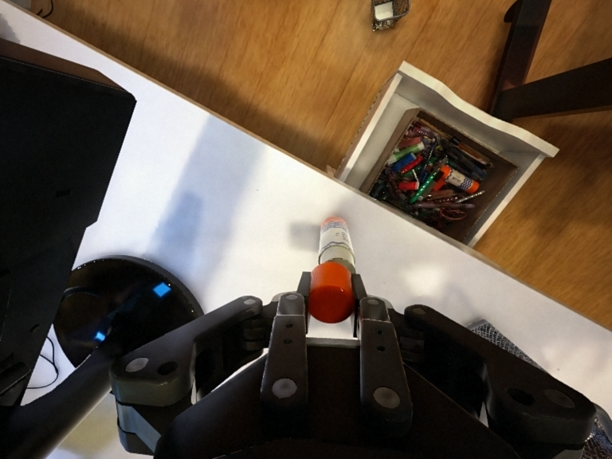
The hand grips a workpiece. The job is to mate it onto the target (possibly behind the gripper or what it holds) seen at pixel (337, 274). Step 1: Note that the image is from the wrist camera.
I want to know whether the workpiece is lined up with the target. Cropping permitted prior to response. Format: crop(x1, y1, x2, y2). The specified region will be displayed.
crop(270, 230, 370, 330)
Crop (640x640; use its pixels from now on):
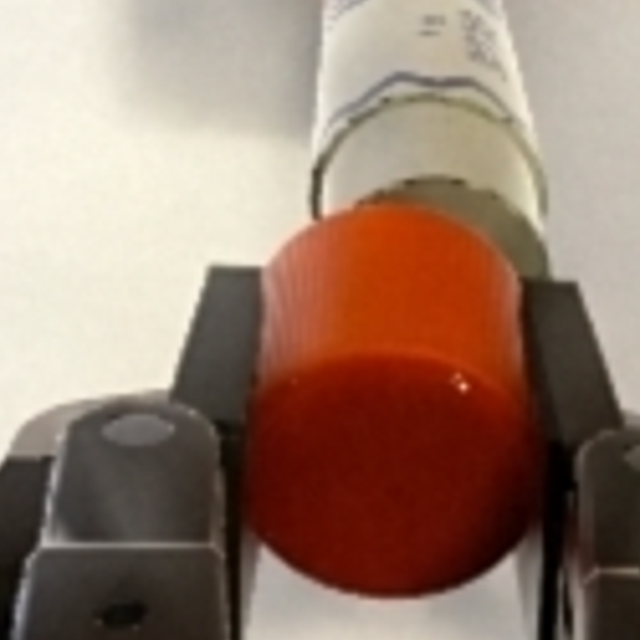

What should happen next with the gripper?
Swing the workpiece's tail end 5.0° toward the viewer, pivoting on its leading end. Shift the workpiece 5 mm to the right and 2 mm toward the viewer. Then slide it straight on.
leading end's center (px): (388, 321)
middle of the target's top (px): (433, 282)
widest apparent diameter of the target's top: 235 px
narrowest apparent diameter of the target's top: 206 px
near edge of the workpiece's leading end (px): (381, 202)
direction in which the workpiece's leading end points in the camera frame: [0.10, -0.39, 0.92]
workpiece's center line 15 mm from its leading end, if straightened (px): (390, 404)
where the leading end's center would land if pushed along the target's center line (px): (387, 298)
